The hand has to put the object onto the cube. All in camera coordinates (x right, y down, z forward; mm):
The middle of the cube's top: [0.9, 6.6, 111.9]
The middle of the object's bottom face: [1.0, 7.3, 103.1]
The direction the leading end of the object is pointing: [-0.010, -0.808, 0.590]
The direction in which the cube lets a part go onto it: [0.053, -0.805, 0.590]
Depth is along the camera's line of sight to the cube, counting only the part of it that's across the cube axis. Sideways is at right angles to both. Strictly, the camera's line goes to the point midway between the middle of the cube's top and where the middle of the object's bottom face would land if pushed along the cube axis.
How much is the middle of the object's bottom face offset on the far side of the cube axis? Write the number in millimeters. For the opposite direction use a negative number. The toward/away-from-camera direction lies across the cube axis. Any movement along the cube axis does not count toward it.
-7
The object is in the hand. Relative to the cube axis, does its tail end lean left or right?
Right
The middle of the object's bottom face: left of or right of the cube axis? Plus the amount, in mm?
0 mm
